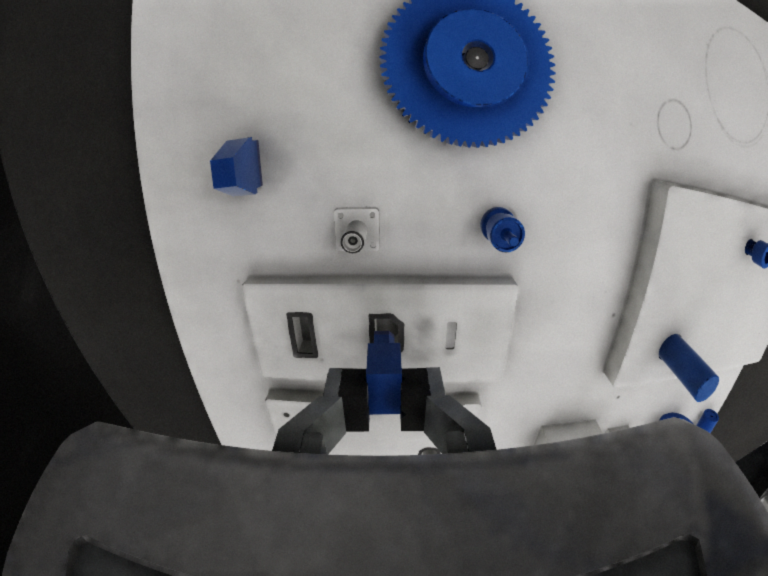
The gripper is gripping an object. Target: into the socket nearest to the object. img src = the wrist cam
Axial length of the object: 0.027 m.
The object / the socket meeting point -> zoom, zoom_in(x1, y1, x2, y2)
zoom_in(330, 300, 460, 430)
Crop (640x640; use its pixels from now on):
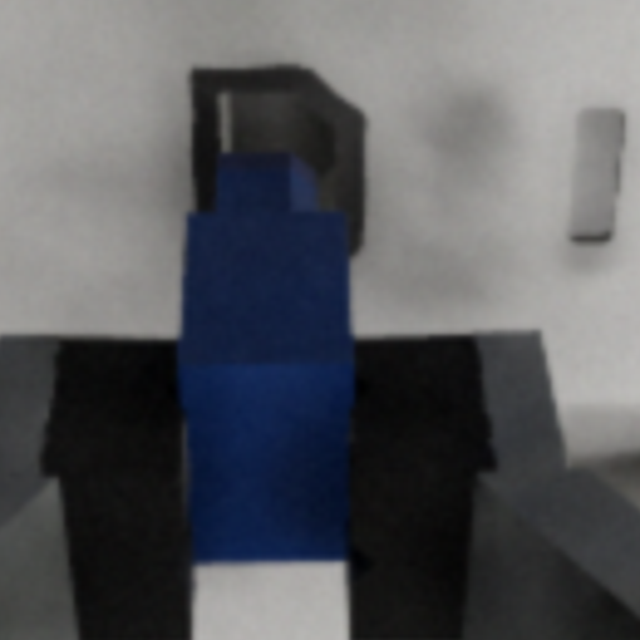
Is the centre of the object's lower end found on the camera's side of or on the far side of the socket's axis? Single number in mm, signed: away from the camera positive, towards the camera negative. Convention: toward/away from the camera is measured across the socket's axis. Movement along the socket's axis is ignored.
0.2
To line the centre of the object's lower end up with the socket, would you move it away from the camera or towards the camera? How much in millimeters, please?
0.2 mm towards
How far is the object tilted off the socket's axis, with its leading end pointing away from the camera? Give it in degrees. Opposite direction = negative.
-4
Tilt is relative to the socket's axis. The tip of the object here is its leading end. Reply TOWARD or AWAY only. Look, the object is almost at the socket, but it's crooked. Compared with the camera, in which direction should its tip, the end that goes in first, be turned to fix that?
AWAY
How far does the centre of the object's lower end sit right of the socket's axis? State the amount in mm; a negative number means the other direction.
-0.5
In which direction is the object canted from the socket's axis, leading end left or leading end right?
left
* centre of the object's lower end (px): (269, 232)
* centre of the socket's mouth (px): (278, 184)
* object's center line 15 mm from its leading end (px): (269, 355)
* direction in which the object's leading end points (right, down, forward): [0.00, -0.50, 0.87]
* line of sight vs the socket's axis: 34 deg
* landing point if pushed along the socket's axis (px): (272, 185)
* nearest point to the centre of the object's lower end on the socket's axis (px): (275, 231)
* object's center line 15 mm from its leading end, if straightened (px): (261, 344)
